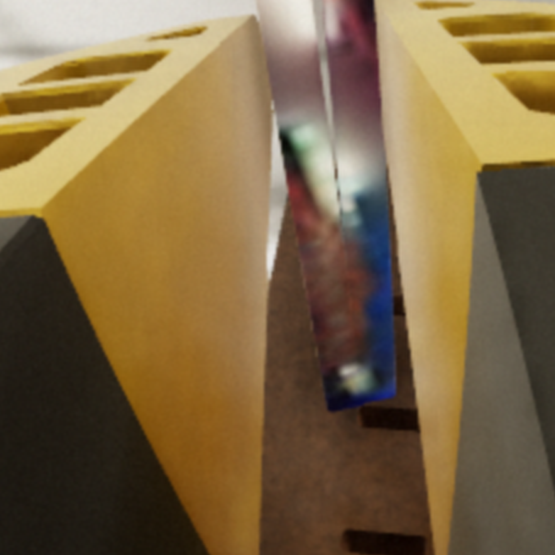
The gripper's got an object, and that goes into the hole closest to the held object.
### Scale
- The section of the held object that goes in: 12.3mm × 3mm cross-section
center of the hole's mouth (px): x=398, y=419
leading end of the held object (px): x=361, y=399
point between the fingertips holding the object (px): x=325, y=61
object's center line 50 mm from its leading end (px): x=329, y=119
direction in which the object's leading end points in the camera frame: [0.10, 0.83, 0.55]
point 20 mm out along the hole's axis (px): x=395, y=369
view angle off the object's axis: 41°
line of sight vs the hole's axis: 20°
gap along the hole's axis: 4.7 mm
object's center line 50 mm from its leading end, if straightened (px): x=332, y=219

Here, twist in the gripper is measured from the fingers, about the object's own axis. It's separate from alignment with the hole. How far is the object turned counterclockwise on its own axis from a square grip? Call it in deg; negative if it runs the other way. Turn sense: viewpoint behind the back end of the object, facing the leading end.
10

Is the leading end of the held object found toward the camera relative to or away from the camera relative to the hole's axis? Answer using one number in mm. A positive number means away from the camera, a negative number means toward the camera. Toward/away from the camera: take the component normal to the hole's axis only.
2.2

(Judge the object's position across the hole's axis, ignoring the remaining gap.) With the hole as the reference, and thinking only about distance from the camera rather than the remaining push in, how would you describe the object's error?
Further from the camera than the target

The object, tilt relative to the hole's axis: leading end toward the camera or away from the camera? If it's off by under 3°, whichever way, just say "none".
toward

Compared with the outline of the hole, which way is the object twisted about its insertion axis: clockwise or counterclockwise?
It's twisted counterclockwise.

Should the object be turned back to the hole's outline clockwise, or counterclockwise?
clockwise
